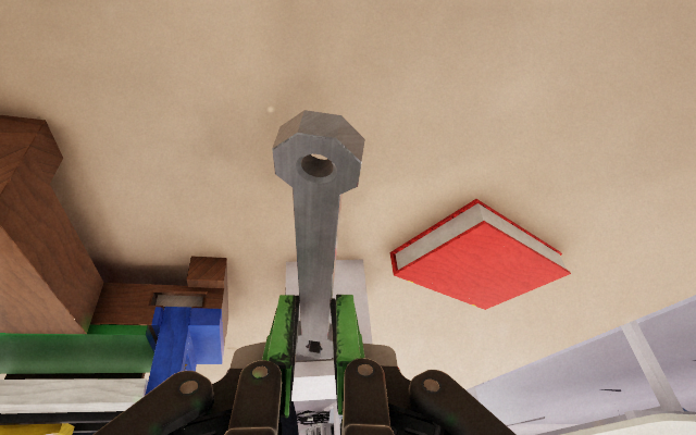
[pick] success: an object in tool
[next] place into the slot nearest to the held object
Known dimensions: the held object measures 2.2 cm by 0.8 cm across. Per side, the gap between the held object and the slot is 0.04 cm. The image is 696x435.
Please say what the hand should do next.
Twist the object 12 deg counterclockwise, as seen from its tail end. Move the object 1.2 mm left and 6.2 mm farther from the camera. Then push it straight in.

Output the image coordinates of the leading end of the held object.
[315, 349]

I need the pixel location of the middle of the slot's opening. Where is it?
[313, 352]

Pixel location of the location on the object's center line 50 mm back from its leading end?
[316, 312]

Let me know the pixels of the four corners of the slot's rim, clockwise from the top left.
[293, 345], [332, 343], [333, 358], [293, 360]

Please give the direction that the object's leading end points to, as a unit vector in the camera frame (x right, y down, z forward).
[-0.07, 0.59, 0.81]

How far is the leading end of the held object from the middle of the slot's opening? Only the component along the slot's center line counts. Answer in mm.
22.9 mm

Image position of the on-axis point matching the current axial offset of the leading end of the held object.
[312, 338]

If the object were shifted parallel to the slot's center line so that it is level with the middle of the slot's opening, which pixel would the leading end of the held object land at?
[315, 362]

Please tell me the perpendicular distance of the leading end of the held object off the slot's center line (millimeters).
6.3 mm
